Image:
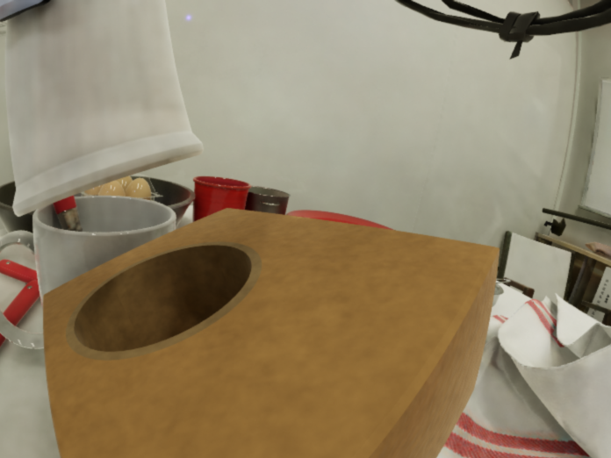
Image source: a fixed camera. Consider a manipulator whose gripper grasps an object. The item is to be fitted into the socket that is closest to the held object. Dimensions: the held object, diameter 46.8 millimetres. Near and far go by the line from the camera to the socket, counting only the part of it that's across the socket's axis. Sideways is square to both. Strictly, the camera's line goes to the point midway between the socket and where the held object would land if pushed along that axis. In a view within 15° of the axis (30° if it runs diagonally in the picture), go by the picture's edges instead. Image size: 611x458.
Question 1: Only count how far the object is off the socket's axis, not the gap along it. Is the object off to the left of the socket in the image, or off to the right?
It's off to the left.
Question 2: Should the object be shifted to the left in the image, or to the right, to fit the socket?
It should be shifted to the right.
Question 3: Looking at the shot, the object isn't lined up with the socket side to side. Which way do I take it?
Right
